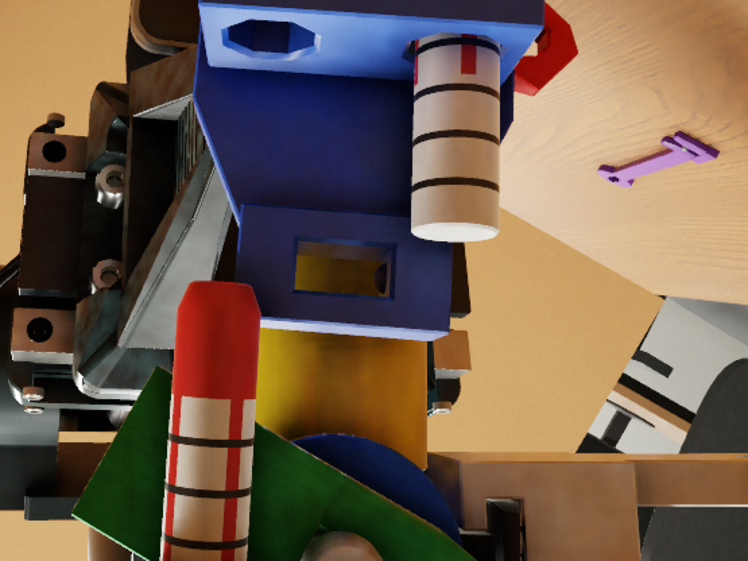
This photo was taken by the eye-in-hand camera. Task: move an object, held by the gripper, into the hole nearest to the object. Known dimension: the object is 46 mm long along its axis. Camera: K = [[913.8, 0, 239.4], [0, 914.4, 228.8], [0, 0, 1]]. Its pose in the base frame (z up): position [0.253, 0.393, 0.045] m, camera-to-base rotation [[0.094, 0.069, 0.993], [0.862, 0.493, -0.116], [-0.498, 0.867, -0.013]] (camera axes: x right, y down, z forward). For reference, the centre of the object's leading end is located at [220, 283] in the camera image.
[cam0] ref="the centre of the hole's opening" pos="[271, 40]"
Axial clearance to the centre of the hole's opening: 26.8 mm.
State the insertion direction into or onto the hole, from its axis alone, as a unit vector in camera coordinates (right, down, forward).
[0.07, -0.98, 0.18]
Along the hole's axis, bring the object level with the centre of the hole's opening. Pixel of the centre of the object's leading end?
[238, 47]
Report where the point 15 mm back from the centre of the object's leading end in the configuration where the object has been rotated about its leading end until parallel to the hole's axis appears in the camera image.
[210, 425]
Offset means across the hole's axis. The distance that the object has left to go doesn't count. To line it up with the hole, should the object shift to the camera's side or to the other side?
the camera's side
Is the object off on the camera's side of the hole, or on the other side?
the other side
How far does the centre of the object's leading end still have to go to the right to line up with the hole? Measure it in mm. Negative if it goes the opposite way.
+3.6
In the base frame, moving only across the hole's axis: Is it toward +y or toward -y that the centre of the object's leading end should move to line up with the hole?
+y
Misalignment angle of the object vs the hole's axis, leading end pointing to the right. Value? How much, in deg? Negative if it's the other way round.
0
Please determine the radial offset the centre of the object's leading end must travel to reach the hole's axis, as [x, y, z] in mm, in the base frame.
[-2.5, 3.3, -2.0]
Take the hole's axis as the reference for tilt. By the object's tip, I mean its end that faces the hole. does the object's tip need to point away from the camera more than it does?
yes
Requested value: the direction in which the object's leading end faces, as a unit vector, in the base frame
[0.05, -0.45, -0.89]
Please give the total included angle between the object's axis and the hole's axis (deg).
4
